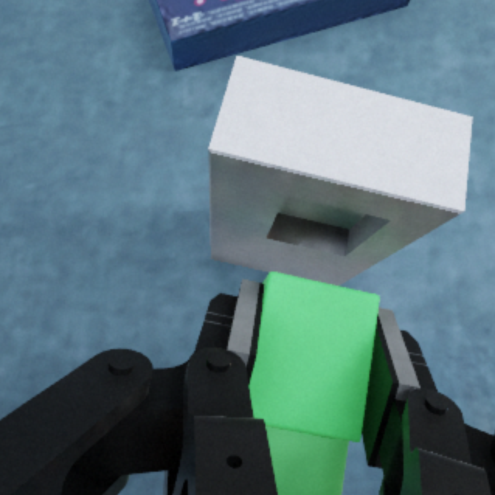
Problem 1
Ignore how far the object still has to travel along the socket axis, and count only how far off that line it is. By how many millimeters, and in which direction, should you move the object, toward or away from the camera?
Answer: 4 mm away from the camera
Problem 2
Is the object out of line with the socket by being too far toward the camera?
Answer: Yes
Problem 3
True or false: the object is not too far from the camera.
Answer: True
